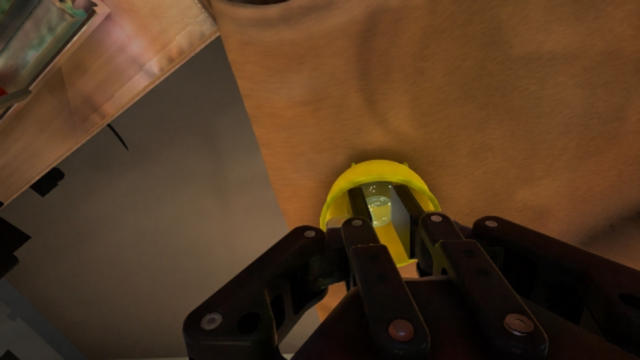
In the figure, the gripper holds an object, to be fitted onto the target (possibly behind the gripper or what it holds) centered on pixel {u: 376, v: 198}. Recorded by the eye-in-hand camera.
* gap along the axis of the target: 5.6 mm
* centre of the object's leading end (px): (374, 208)
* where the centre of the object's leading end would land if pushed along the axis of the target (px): (374, 202)
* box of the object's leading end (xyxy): [356, 194, 393, 221]
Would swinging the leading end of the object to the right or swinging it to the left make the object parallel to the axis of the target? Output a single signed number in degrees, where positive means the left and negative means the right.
-7
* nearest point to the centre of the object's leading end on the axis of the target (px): (377, 204)
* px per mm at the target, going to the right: 1.9
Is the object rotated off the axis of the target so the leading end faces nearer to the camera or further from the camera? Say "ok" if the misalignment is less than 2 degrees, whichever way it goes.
nearer
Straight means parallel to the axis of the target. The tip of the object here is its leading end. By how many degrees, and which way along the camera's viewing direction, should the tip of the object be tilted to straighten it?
5° away from the camera
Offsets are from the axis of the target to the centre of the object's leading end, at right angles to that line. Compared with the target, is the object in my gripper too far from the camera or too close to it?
It's too far from the camera.
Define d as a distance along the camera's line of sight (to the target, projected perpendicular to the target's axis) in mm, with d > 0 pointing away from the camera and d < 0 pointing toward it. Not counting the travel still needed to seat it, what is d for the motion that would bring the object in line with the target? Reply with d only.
-2.7
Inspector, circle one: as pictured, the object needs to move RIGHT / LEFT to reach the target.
Right
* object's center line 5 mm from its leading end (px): (376, 214)
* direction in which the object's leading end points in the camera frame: [-0.05, -0.59, 0.80]
